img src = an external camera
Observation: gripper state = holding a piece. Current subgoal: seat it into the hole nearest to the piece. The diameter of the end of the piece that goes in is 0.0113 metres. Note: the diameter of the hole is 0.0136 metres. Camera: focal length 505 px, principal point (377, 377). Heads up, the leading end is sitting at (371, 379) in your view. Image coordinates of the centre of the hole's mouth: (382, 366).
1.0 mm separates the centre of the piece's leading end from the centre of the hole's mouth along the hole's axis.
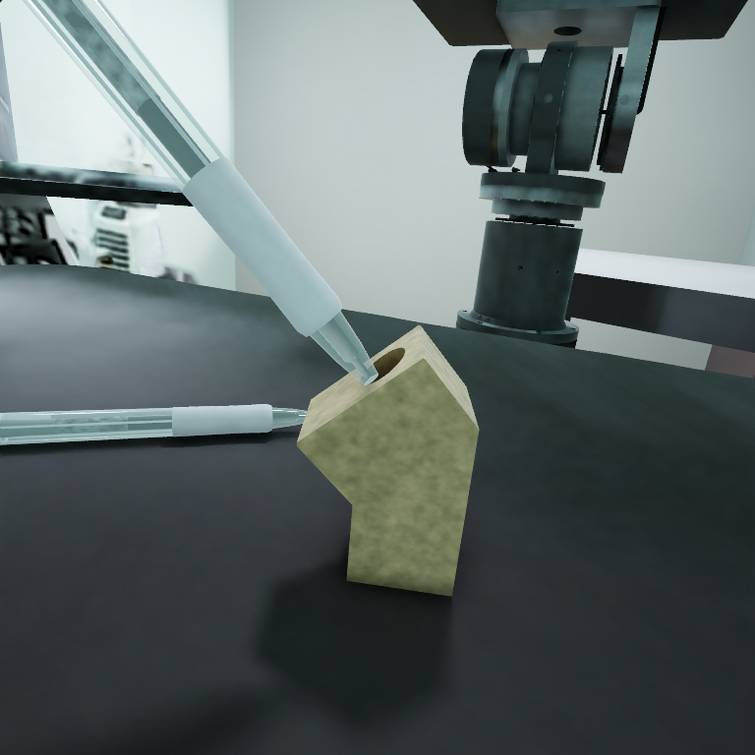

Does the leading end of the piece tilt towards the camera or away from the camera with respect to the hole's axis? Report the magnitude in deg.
Towards, 3.9°
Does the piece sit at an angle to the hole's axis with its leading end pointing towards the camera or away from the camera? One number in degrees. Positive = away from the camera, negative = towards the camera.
-3.9
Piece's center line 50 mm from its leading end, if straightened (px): (219, 195)
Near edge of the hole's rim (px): (388, 373)
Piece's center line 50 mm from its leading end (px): (222, 196)
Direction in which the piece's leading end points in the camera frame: [0.61, 0.75, 0.25]
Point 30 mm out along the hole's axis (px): (301, 266)
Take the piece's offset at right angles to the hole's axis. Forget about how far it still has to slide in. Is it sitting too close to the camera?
Yes
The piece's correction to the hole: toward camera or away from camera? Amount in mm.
Away from camera, 5.5 mm.
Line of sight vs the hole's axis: 72.4°
